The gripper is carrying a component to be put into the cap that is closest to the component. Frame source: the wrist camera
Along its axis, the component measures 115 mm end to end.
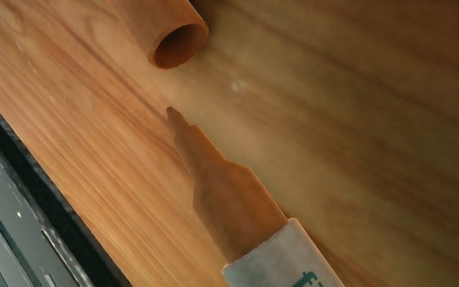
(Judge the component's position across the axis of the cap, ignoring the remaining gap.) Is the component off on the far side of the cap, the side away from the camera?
No
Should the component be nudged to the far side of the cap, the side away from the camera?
Yes
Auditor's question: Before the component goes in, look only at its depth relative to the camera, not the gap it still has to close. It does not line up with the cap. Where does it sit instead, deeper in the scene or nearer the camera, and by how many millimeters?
Nearer the camera, 6 mm
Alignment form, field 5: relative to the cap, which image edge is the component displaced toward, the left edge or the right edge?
Left edge
